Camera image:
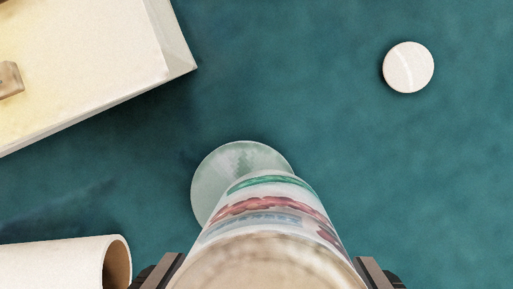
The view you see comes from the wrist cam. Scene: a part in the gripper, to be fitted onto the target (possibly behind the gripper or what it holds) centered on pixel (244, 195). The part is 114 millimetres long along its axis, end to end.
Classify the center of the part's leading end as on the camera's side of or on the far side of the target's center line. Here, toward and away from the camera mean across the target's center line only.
far side
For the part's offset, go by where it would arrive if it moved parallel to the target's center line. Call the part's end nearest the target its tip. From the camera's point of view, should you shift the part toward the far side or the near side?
The near side
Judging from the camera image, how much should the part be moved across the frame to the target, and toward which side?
17 mm toward the left
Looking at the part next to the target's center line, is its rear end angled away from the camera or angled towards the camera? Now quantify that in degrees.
1° towards
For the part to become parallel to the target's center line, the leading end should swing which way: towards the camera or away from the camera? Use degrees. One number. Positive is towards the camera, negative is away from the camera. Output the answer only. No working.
+1
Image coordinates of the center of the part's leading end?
[269, 224]
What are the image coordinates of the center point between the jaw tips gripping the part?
[267, 278]
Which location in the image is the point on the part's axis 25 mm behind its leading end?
[269, 238]
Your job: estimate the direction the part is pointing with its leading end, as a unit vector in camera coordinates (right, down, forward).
[0.04, -0.09, 1.00]
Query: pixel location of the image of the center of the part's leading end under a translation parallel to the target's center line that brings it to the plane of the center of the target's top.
[269, 218]
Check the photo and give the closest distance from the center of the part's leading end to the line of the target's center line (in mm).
21
